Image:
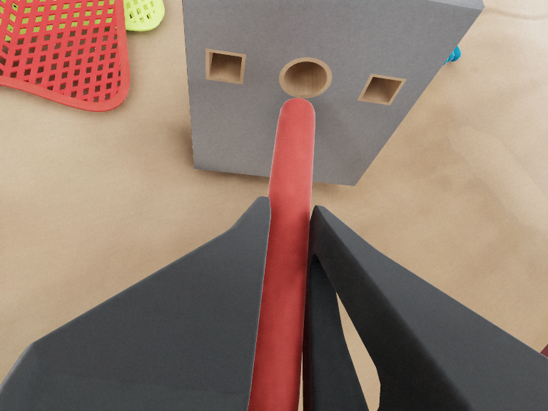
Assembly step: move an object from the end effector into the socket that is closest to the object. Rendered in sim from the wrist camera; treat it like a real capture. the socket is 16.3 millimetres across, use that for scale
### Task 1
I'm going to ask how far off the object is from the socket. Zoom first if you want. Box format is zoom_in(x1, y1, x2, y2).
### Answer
zoom_in(160, 0, 420, 260)
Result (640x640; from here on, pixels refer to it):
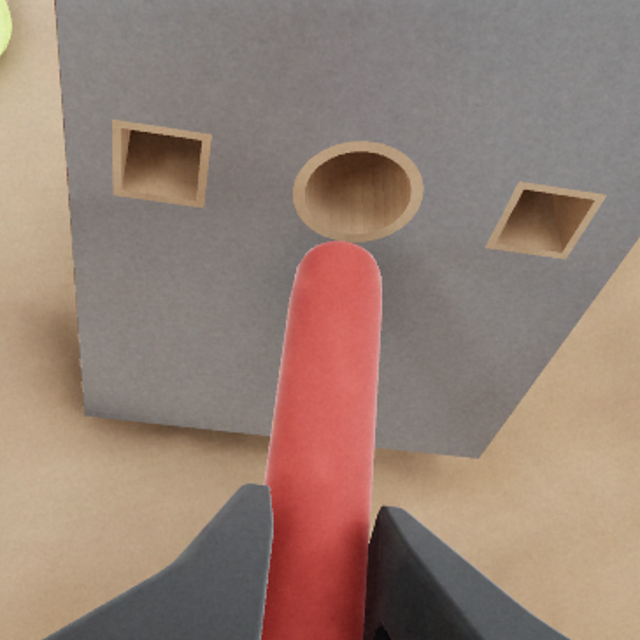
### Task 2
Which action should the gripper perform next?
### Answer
Swing the object's tail end 4° right, pivoting on its leading end. Shift the object 2.9 mm right. Then push it straight in.
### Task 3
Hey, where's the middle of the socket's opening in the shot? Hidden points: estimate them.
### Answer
(357, 195)
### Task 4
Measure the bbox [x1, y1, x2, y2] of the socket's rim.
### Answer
[304, 151, 411, 234]
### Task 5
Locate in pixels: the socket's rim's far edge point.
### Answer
(357, 234)
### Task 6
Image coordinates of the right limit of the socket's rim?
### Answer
(411, 192)
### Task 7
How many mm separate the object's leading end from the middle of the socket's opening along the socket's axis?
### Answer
14.6 mm
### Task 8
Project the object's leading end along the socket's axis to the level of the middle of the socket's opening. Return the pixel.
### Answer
(338, 195)
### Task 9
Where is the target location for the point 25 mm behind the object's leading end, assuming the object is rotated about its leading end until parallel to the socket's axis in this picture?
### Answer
(339, 412)
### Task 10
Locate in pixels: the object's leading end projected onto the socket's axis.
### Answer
(359, 268)
